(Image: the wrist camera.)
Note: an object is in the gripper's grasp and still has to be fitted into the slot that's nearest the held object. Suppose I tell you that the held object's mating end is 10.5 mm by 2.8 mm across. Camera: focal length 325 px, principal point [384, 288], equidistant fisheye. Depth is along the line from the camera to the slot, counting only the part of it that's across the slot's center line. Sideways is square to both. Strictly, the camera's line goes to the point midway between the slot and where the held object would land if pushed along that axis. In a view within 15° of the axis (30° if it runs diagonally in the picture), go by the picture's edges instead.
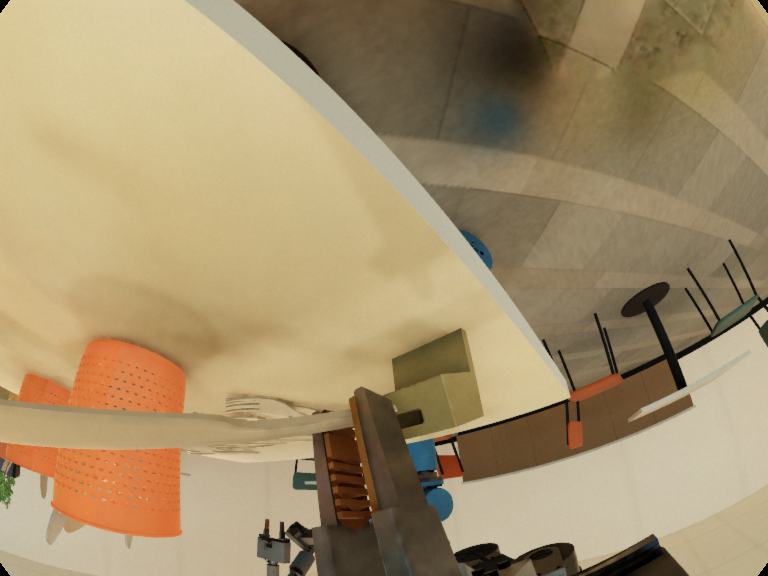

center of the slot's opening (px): [408, 419]
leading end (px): [393, 409]
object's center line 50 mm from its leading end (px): [316, 423]
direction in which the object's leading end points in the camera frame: [0.47, 0.24, 0.85]
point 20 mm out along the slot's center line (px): [379, 425]
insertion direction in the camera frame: [0.64, 0.18, 0.75]
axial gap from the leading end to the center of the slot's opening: 9.1 mm
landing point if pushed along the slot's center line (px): [406, 407]
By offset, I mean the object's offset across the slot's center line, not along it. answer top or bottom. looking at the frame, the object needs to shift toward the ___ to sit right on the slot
bottom
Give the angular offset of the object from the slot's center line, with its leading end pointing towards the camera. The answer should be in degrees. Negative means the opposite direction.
-11
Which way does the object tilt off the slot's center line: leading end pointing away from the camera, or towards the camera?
away
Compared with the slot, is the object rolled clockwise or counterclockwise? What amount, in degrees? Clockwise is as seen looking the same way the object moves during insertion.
counterclockwise, 18°
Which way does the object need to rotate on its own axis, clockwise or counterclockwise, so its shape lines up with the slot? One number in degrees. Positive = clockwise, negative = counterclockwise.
18
